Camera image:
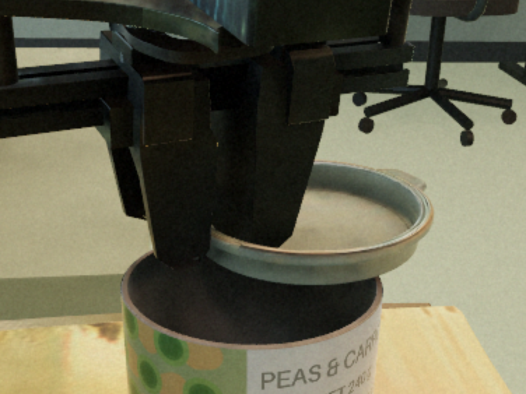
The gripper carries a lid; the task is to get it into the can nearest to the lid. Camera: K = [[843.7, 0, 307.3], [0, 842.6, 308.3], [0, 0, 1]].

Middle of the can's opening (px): [253, 280]
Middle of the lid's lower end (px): [307, 233]
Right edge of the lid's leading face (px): [417, 236]
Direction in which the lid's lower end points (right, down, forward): [-0.03, 0.87, 0.50]
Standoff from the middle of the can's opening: 2.6 mm
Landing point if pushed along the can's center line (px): [306, 242]
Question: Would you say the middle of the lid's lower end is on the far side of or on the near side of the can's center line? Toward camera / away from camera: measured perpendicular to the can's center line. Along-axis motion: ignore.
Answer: Far side
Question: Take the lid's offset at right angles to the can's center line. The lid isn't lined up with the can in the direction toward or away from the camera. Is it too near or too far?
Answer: Too far
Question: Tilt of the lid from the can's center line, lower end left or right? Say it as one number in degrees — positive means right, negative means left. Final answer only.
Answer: 0.7
